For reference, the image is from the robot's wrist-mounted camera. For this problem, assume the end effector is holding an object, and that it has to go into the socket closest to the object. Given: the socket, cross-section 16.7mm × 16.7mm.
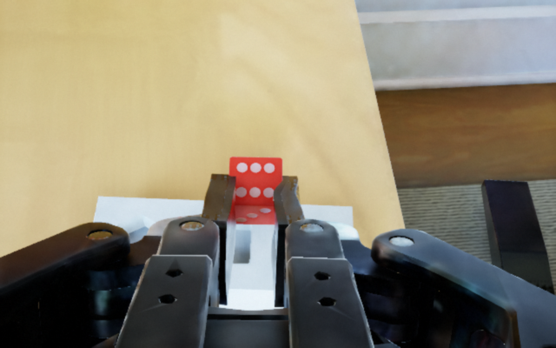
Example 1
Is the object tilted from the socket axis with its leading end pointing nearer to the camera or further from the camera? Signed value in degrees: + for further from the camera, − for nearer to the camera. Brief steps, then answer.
If it were straight, the object would be seen about 30° from end-on
It's seen about 24° from end-on
Its rear end leans 30 - 24 = 6° nearer to the camera, so its leading end points further from the camera
Final answer: 6
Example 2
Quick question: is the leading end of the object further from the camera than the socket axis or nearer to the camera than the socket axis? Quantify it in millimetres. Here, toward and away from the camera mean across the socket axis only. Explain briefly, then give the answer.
Leading end at (255, 202), socket at (225, 239)
Gap along the axis ≈ 27.2 mm
Pushed straight in, it lands at (255, 242)
Its miss has a component of 4.1 px nearer to the camera
Scale that way ≈ 2.73 px/mm
Offset = 4.1 / 2.73 = 1.5 mm
Final answer: 1.5 mm nearer
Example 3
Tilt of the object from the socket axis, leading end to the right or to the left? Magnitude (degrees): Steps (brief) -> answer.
Leading end at (255, 202)
10 mm back along its center line: (255, 187)
If it were straight, that would be at (255, 184)
The difference has a component of 0.5 px to the left
At about 3.54 px/mm, that's 0.5 / 3.54 = 0.1 mm
Its rear end leans asin(0.1 / 10) = 1° that way, so its leading end points to the right
Final answer: 1° right
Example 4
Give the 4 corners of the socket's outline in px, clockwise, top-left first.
(202, 216), (251, 218), (249, 264), (197, 262)
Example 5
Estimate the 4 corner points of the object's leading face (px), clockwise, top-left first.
(231, 178), (281, 179), (280, 225), (229, 224)
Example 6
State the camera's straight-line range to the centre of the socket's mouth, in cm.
22.2 cm
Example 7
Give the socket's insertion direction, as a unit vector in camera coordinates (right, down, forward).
[-0.03, 0.53, 0.85]
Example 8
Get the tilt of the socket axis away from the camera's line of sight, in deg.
26
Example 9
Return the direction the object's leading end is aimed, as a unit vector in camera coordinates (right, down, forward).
[-0.02, 0.45, 0.89]
